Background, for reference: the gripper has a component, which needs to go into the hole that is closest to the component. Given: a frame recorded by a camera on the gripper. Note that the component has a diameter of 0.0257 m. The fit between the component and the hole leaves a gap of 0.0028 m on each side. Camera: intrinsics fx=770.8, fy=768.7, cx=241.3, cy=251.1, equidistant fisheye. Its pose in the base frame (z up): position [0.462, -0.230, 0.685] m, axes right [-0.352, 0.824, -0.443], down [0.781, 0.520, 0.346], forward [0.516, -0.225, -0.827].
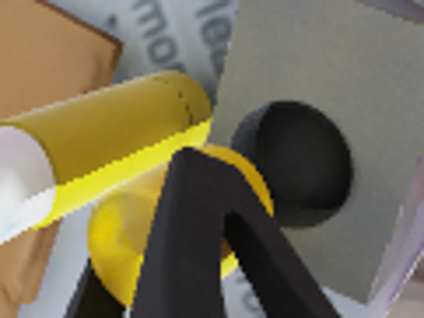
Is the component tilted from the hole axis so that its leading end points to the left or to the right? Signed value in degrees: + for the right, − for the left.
+1

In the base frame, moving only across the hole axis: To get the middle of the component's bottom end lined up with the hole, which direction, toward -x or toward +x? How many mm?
-x, 4.6 mm

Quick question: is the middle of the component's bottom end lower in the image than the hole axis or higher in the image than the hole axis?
Lower

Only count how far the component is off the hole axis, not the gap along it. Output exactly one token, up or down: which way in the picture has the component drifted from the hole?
down

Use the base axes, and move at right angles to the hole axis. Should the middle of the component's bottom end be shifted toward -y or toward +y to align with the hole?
+y

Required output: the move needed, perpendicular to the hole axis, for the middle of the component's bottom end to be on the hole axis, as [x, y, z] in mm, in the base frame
[-4.6, 4.4, 0.0]

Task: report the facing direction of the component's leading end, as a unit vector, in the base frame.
[-0.03, 0.00, -1.00]

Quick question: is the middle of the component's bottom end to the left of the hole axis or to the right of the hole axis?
Left

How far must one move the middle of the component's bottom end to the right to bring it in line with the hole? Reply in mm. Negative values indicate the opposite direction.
+5.9

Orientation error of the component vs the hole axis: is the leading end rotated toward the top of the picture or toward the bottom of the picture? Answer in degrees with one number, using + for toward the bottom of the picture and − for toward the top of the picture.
-2
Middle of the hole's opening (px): [289, 165]
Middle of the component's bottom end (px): [216, 203]
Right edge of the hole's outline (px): [353, 175]
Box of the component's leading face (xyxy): [164, 145, 272, 260]
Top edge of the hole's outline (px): [290, 100]
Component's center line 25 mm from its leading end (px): [151, 247]
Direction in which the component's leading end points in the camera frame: [0.45, -0.37, 0.81]
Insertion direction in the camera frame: [0.44, -0.35, 0.83]
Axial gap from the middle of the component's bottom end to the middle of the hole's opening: 25.1 mm
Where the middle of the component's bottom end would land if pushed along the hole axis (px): [266, 172]
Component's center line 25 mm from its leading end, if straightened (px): [152, 244]
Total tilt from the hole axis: 2 degrees
